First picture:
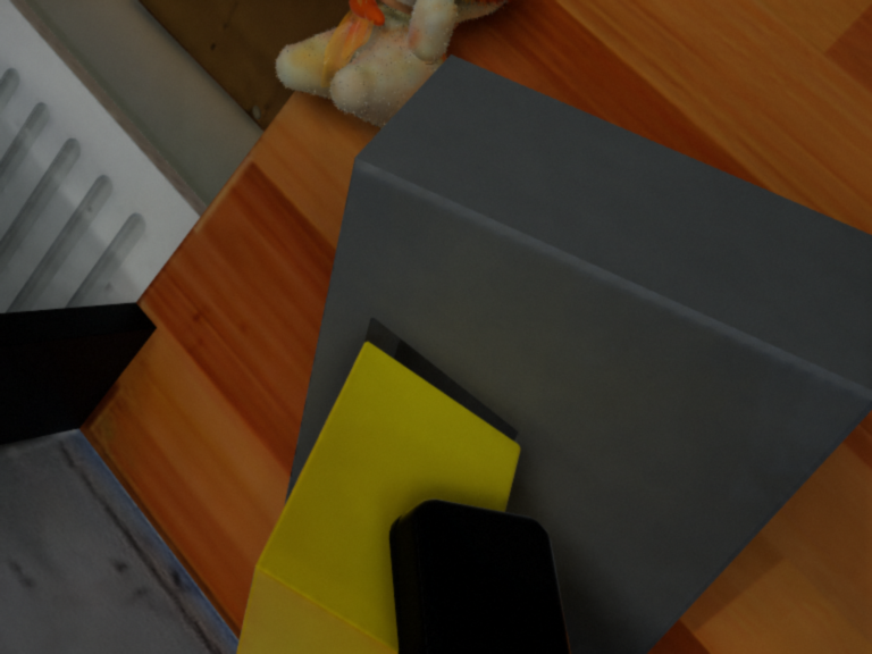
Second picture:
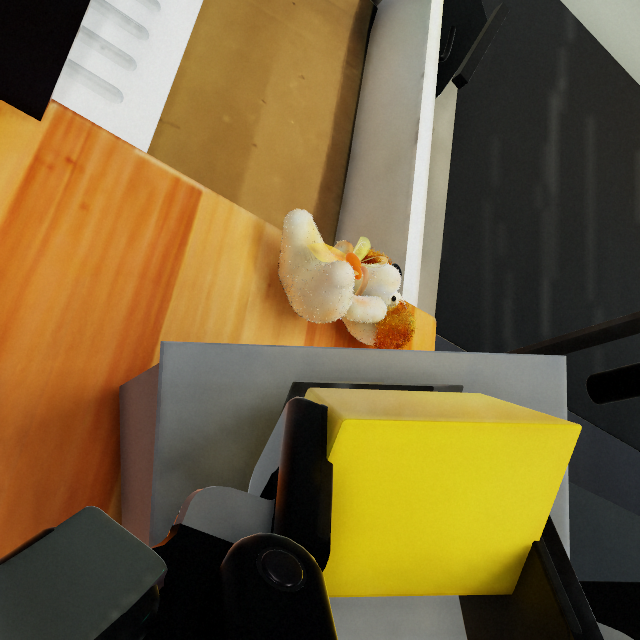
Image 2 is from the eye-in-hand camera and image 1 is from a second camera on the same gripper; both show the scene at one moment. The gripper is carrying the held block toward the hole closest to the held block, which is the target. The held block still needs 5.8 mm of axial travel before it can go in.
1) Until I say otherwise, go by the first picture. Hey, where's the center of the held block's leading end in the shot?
(415, 472)

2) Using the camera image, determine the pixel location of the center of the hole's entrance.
(419, 451)

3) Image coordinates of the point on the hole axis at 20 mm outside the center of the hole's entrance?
(368, 543)

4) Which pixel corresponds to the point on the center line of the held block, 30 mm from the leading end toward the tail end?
(356, 634)

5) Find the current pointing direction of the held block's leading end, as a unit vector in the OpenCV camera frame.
[0.25, -0.62, 0.75]

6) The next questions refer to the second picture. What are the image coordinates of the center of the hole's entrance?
(358, 443)

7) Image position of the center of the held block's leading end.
(372, 451)

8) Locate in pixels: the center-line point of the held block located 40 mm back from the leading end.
(433, 508)

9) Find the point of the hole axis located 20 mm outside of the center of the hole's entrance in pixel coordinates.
(375, 452)

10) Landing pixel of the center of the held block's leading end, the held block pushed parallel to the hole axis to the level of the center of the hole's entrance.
(367, 449)

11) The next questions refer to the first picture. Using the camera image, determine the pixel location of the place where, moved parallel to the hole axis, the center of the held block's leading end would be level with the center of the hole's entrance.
(428, 446)

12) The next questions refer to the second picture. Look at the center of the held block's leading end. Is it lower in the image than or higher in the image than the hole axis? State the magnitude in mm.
lower, 1 mm

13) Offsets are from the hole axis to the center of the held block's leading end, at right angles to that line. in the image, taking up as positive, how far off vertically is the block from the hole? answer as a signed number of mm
-1 mm

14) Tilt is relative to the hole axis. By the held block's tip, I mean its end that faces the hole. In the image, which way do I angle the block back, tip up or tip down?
Tip down

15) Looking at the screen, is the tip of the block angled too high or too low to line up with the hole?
Too high

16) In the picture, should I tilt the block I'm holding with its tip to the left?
No
